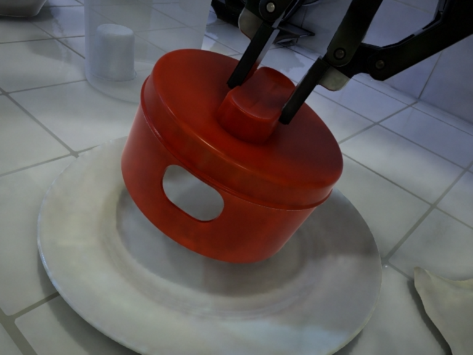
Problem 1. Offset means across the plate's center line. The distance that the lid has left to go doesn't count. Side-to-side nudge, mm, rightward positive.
7.5 mm

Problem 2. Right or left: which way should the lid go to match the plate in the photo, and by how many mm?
Right, 7.5 mm

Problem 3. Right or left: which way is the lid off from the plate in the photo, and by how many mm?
Left, 7.5 mm

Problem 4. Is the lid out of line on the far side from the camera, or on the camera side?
On the far side from the camera, 9.2 mm.

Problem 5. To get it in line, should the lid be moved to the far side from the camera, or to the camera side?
To the camera side, 9.2 mm.

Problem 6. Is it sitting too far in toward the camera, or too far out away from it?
Too far out away from it

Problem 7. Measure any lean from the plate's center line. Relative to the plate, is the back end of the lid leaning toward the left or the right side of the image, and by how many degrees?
Toward the right side, 14 degrees

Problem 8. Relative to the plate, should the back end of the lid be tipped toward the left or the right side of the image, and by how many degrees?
Toward the left side, 14 degrees

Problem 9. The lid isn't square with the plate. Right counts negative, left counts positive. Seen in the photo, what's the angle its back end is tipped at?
-14°
